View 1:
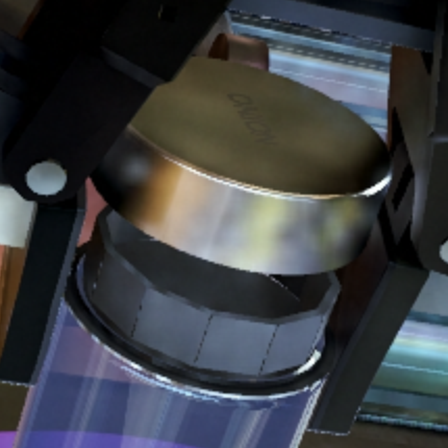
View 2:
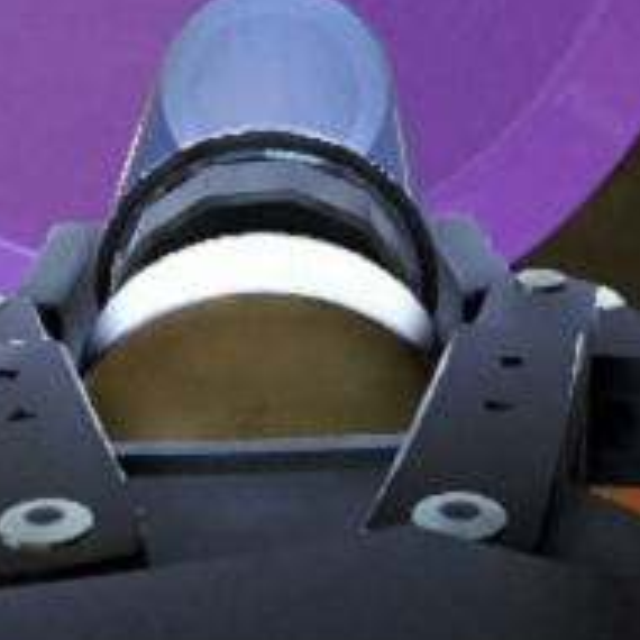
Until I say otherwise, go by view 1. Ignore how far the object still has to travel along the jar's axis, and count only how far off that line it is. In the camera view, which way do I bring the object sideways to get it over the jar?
To the right
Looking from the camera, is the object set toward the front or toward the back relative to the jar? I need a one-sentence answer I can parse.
It is set toward the back.
